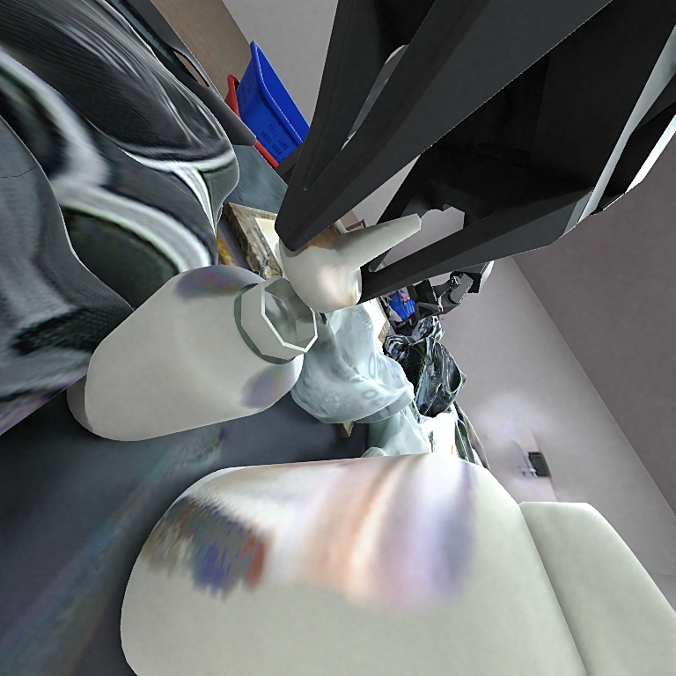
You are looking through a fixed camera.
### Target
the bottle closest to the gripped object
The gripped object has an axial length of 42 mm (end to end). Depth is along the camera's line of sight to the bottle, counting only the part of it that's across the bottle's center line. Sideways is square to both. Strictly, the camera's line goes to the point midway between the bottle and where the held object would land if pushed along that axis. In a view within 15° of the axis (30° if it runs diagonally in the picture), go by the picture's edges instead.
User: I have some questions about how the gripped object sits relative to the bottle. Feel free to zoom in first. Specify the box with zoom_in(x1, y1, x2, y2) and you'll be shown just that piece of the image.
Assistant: zoom_in(220, 150, 480, 410)
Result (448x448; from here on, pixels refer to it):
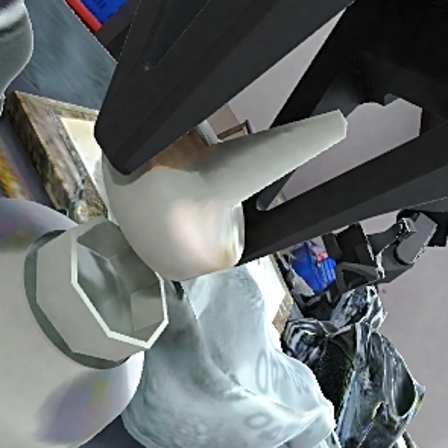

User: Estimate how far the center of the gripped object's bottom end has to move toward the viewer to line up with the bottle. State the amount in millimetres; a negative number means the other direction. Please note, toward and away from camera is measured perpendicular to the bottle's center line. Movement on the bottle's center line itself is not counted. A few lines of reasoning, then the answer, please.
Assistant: Leading end at [159, 204], bottle at [125, 281]
Gap along the axis ≈ 10.2 mm
Pushed straight on, it lands at [126, 224]
Its miss has a component of 30.1 px away from the viewer
Scale that way ≈ 2.3 px/mm
Offset = 30.1 / 2.3 = 13.1 mm
Answer: 13.1

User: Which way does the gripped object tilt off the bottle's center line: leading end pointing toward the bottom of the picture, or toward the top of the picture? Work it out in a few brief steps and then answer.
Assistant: Leading end at [159, 204]
30 mm back along its center line: [283, 149]
If it were straight, that would be at [279, 132]
The difference has a component of 17.7 px toward the bottom of the picture
At about 5.48 px/mm, that's 17.7 / 5.48 = 3.2 mm
Its rear end leans asin(3.2 / 30) = 6° that way, so its leading end points toward the top of the picture
Answer: Up

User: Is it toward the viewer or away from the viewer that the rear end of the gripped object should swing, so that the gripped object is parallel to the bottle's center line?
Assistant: Away
